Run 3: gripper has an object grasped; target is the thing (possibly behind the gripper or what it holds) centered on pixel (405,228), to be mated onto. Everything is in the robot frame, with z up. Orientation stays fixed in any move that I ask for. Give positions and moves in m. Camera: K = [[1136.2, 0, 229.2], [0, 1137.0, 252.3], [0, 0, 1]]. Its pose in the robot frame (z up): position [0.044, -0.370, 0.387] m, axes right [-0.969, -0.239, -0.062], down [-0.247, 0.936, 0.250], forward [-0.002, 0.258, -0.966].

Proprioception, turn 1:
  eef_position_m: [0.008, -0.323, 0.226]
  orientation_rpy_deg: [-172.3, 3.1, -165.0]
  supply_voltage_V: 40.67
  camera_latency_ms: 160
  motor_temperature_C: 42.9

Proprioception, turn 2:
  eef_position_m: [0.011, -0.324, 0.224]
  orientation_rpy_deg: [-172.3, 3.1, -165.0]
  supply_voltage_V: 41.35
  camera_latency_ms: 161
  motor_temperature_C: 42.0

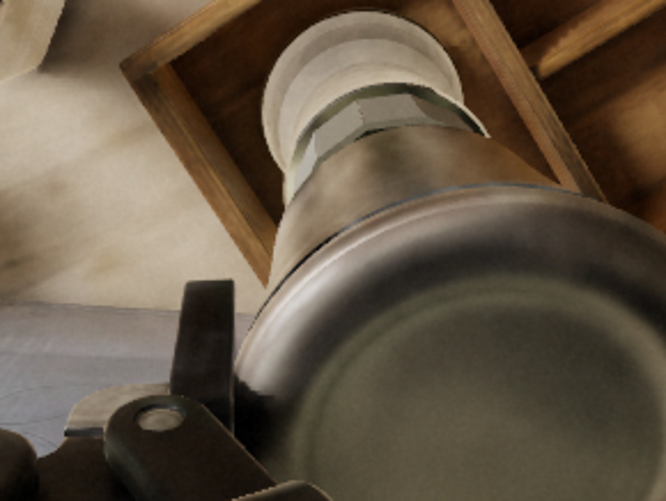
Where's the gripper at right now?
[0.011, -0.324, 0.224]
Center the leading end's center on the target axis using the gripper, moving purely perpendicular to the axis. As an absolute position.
[0.011, -0.324, 0.224]
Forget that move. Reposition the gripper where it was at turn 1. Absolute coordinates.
[0.008, -0.323, 0.226]
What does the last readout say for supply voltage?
41.35 V
